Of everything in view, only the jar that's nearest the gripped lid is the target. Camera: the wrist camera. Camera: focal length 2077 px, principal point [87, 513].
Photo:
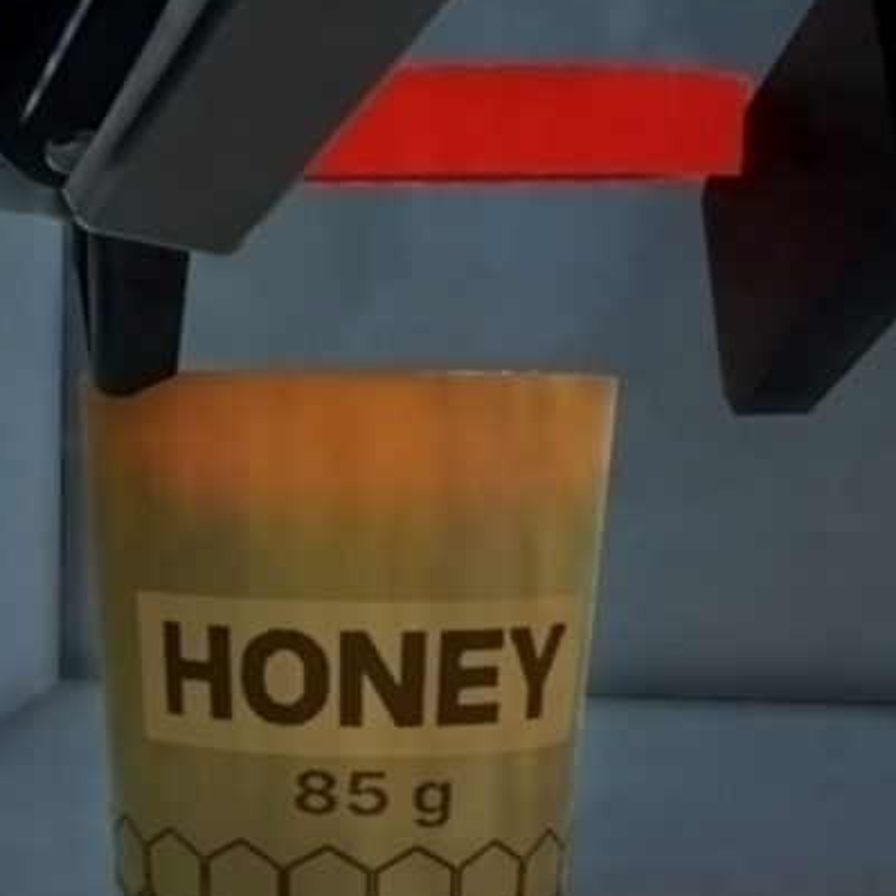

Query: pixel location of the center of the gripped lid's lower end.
[435, 179]

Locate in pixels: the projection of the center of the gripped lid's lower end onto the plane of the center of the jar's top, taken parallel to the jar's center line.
[432, 376]

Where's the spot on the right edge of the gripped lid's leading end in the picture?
[745, 177]

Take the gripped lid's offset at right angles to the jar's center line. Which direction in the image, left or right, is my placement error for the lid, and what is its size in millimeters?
Right, 7 mm

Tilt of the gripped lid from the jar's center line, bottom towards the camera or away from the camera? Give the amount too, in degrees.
5 degrees away

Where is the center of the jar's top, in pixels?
[344, 376]

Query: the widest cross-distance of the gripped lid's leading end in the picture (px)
610

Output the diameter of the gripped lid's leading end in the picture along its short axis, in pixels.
13

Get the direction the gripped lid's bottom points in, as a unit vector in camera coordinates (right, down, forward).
[0.00, 0.99, 0.14]

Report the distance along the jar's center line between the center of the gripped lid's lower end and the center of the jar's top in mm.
17 mm

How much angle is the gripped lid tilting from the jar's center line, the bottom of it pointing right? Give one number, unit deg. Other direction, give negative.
0

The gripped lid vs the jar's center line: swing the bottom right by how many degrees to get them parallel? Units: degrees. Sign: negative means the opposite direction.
0
